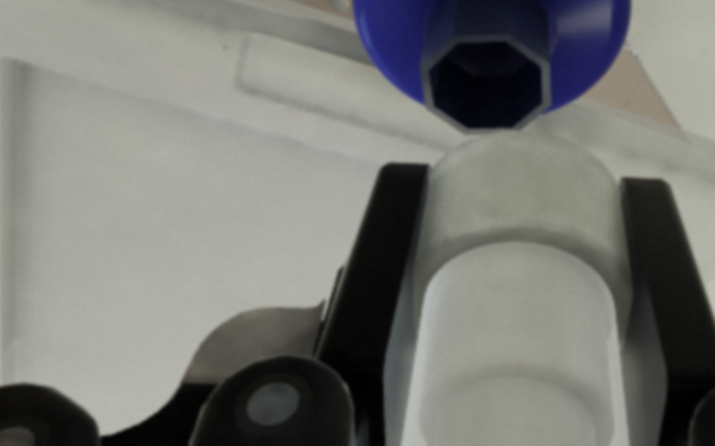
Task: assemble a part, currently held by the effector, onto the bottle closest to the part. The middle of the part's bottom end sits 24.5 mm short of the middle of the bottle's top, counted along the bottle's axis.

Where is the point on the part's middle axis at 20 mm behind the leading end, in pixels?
(517, 333)
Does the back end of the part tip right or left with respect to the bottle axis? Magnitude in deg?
1° left
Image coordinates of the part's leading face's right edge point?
(623, 218)
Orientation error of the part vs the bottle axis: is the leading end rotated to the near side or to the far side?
Far side
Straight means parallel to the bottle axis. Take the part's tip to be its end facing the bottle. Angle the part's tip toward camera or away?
toward
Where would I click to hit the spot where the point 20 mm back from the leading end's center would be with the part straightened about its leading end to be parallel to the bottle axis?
(520, 347)
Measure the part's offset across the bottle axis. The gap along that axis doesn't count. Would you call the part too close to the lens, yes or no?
No
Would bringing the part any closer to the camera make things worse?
No
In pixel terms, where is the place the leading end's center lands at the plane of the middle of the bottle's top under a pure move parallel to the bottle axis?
(521, 96)
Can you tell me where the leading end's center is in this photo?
(520, 213)
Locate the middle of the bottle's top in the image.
(486, 87)
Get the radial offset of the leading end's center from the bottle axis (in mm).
5.9
